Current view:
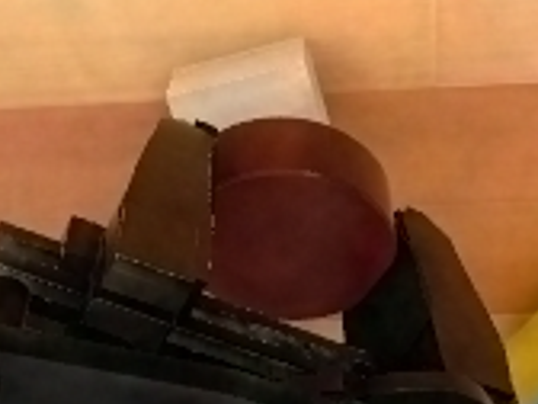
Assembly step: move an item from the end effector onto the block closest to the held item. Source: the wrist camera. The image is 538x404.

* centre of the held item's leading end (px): (285, 193)
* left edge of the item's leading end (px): (181, 185)
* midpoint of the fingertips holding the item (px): (280, 209)
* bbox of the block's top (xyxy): [164, 60, 342, 218]
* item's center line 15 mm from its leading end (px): (281, 250)
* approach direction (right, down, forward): [0.03, -0.44, 0.90]
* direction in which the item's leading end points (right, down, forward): [0.07, -0.67, 0.74]
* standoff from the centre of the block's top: 18.4 mm
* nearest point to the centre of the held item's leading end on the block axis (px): (251, 184)
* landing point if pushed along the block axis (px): (286, 150)
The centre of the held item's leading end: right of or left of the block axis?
right
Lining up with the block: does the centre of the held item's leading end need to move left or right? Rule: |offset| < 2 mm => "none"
left
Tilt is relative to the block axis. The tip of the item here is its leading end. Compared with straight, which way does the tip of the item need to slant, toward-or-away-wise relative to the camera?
Away from the camera
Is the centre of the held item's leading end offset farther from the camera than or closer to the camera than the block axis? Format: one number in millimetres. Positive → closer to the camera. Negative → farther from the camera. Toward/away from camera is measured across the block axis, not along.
-1.6
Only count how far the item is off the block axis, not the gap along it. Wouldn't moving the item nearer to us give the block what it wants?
Yes
